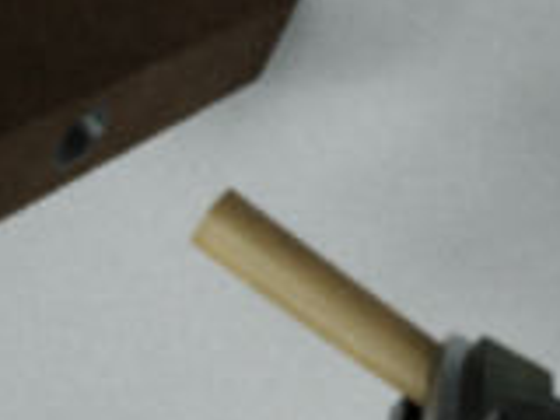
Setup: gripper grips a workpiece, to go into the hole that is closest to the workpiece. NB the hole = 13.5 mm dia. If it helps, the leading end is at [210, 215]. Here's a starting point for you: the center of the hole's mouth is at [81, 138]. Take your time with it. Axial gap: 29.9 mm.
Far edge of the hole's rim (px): [91, 146]
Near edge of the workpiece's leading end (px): [207, 211]
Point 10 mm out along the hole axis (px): [117, 170]
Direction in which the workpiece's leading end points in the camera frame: [-0.81, -0.58, 0.08]
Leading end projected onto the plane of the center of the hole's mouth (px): [97, 117]
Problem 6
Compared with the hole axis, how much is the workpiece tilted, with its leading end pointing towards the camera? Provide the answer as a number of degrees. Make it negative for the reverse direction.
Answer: 6.4
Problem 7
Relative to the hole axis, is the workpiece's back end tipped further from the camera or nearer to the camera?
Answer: Further
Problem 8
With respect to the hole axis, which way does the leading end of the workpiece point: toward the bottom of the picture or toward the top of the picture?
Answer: Down
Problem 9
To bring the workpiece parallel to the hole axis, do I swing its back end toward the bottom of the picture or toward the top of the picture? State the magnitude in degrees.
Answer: 3.5 degrees down
